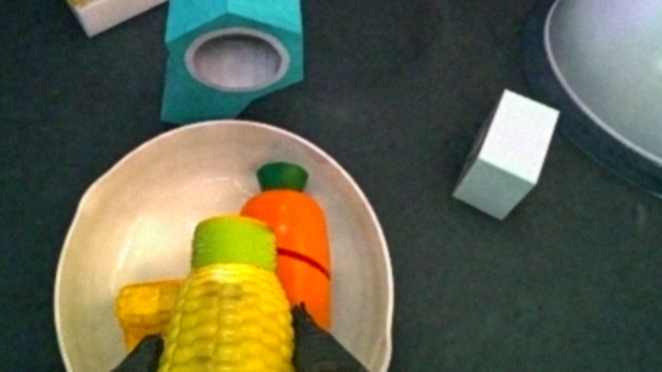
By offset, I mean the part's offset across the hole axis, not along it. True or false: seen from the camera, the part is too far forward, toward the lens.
True
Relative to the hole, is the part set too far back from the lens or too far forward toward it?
Too far forward toward the lens, 2.5 mm.
